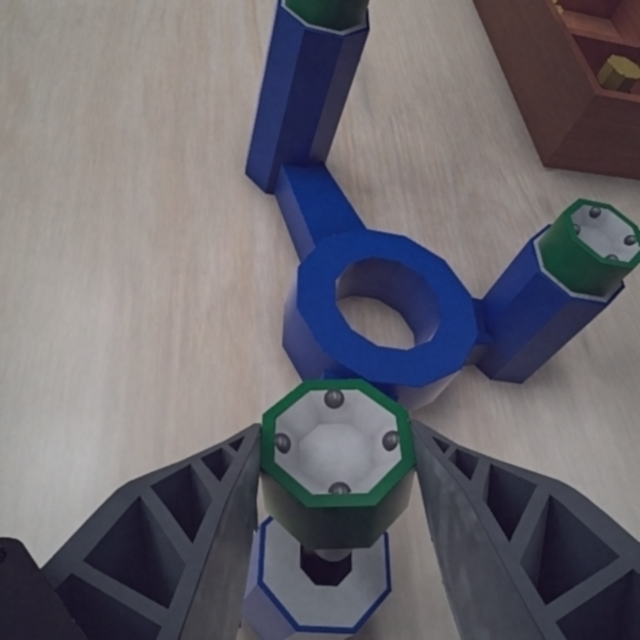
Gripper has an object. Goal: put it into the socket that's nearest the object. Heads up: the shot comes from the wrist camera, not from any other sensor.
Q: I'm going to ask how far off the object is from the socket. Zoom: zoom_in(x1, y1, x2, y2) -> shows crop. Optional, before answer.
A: zoom_in(230, 420, 450, 640)
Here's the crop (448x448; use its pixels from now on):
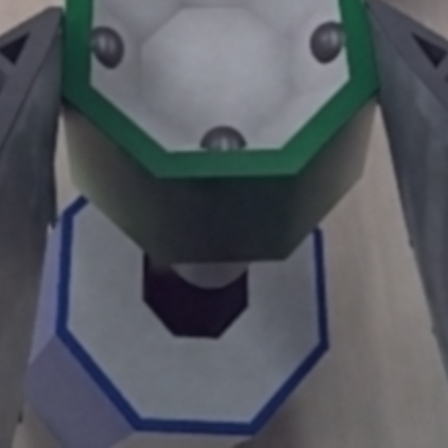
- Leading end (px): (209, 249)
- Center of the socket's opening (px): (195, 279)
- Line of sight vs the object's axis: 26°
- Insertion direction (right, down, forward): [-0.24, 0.55, 0.80]
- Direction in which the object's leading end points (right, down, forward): [0.00, 0.72, 0.69]
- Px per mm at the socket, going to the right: 7.4
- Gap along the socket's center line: 1.2 cm
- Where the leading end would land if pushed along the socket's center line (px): (184, 273)
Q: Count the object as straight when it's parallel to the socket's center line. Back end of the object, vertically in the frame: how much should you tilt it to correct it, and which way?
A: 12°, down
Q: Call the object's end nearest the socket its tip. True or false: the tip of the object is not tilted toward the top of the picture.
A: True
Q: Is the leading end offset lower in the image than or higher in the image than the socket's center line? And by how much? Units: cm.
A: 0.1 cm higher
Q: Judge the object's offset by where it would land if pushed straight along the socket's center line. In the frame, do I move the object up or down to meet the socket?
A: down
